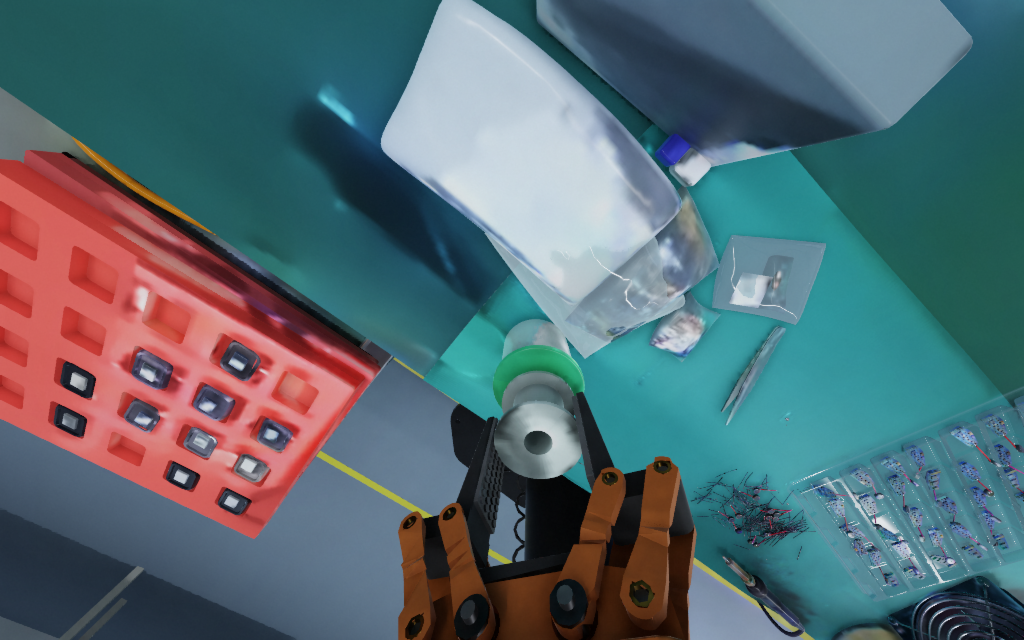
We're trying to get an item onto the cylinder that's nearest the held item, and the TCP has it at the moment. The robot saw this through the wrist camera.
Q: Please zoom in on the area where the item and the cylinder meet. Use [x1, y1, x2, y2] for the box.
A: [450, 300, 610, 460]
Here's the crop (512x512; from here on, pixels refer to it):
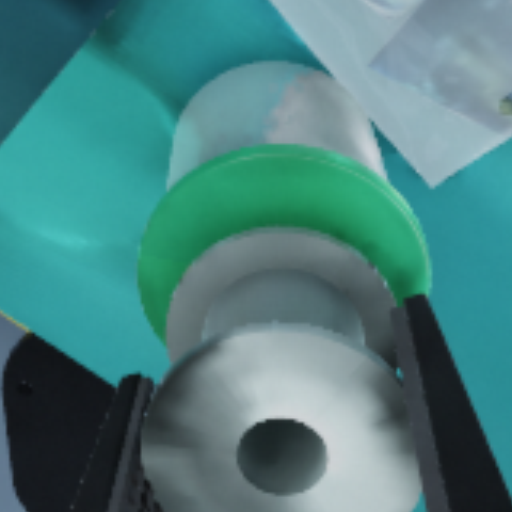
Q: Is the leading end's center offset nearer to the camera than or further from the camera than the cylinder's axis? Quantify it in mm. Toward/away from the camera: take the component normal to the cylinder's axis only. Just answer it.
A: Further, 5.3 mm
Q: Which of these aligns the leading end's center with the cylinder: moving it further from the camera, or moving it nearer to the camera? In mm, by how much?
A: Nearer, 5.3 mm
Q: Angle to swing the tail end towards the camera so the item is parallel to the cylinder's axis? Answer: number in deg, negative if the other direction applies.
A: -6
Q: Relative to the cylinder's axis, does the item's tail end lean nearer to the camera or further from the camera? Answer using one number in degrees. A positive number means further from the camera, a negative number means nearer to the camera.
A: -6
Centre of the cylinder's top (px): (282, 283)
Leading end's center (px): (282, 332)
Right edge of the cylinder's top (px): (433, 282)
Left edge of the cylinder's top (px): (135, 285)
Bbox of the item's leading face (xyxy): [167, 226, 400, 430]
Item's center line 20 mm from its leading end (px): (282, 388)
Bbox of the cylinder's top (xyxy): [137, 153, 431, 400]
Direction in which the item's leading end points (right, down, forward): [0.09, -0.28, 0.96]
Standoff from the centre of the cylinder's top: 10.0 mm
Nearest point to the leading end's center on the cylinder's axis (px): (283, 311)
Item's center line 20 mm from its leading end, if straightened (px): (284, 397)
